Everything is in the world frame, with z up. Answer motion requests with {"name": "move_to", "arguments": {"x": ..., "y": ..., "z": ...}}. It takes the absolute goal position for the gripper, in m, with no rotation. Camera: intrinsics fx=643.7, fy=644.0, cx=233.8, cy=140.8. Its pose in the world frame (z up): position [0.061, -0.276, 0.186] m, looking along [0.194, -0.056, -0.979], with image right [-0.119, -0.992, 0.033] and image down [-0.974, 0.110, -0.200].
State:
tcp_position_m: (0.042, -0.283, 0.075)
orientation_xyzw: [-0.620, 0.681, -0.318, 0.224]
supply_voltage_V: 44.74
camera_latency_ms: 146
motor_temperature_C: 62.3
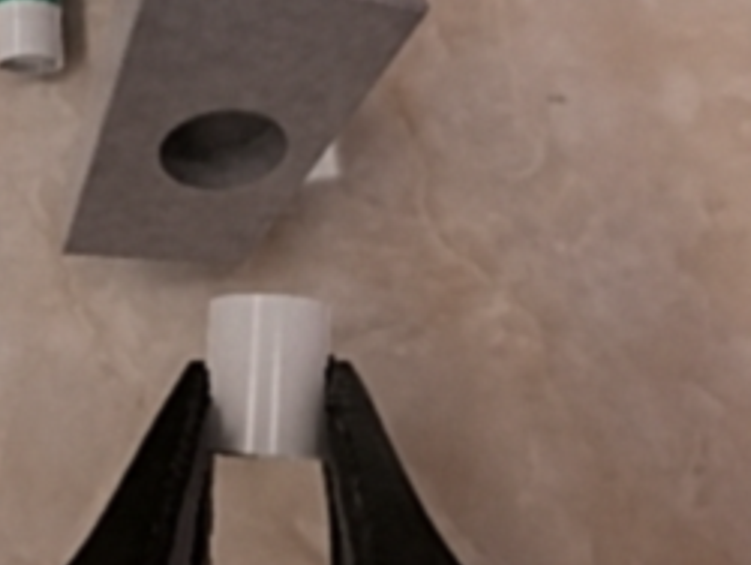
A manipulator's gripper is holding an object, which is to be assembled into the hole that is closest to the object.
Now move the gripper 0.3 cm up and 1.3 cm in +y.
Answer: {"name": "move_to", "arguments": {"x": 0.042, "y": -0.270, "z": 0.078}}
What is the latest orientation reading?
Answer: [-0.620, 0.681, -0.318, 0.224]
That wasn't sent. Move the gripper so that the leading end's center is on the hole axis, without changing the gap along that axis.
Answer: {"name": "move_to", "arguments": {"x": 0.042, "y": -0.279, "z": 0.075}}
